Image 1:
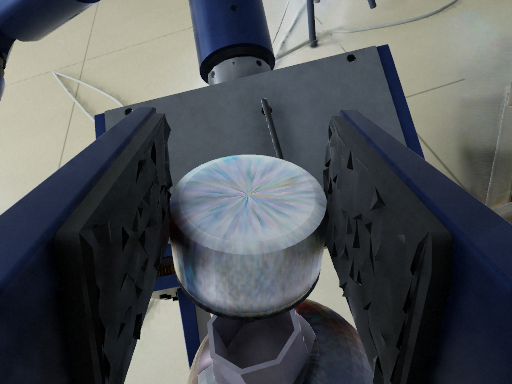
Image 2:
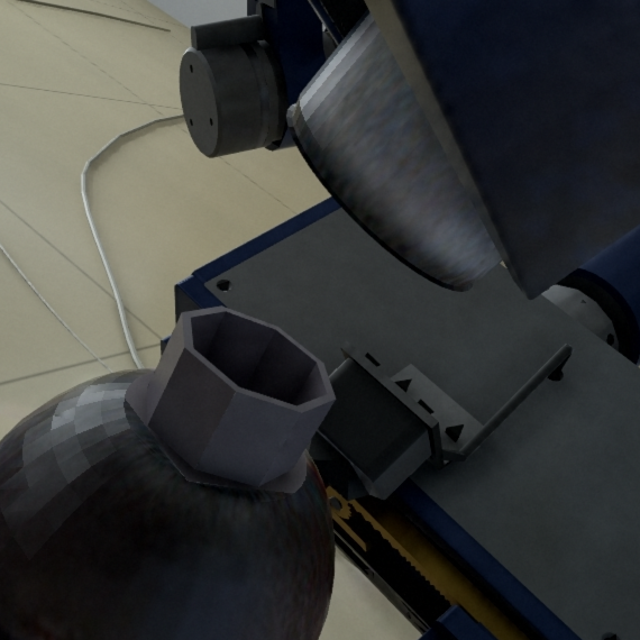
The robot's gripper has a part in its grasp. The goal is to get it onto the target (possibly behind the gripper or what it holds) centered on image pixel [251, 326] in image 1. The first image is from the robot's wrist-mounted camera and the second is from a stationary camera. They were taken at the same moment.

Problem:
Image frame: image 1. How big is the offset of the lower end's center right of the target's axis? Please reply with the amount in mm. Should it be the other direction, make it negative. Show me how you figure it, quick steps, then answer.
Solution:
Lower end at (248, 259), target at (251, 326)
Gap along the axis ≈ 30.6 mm
Pushed straight on, it lands at (275, 329)
Its miss has a component of 20.6 px right
Scale that way ≈ 3.73 px/mm
Offset = 20.6 / 3.73 = 5.5 mm
Answer: 5.5
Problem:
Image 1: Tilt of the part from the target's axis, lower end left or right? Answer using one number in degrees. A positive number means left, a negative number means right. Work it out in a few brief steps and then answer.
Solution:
Lower end at (248, 259)
10 mm back along its center line: (247, 226)
If it were straight, that would be at (236, 229)
The difference has a component of 11.8 px right
At about 4.85 px/mm, that's 11.8 / 4.85 = 2.4 mm
Its back end leans asin(2.4 / 10) = 14° that way, so its lower end points left
Answer: 14
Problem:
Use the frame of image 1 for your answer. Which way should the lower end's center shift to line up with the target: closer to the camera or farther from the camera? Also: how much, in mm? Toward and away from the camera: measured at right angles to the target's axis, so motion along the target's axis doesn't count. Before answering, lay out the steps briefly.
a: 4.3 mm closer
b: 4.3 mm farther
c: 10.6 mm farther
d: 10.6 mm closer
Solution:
Image 1: lower end at (248, 259), target at (251, 326)
Image 2: lower end at (385, 195), target at (259, 354)
Let g be the gap along the axis, d the offset away from image 1's camera, and s the offset to the right in image 1
s ≈ 5.5 mm
In image 1 it looks 13.1 mm out along the axis: 0.55 g + 0.84 d - 0.03 s = 13.1
In image 2 it looks 25.2 mm out along the axis: 0.9 g + 0.42 d - 0.11 s = 25.2
Solving: g = 30.7 mm, d = -4.3 mm
Answer: b
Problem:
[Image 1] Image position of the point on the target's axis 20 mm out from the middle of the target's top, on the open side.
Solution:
(232, 283)
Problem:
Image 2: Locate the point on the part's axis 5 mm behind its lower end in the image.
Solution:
(413, 165)
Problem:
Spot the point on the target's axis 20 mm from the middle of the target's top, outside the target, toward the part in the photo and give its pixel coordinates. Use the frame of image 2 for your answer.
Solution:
(321, 240)
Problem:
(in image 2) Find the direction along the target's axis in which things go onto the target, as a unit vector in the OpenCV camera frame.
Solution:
[-0.44, 0.74, 0.51]
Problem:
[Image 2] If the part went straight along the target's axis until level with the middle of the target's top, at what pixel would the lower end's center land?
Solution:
(277, 383)
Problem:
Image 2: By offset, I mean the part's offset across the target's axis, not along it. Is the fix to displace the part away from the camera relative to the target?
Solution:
Yes
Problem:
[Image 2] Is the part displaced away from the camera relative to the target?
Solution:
No
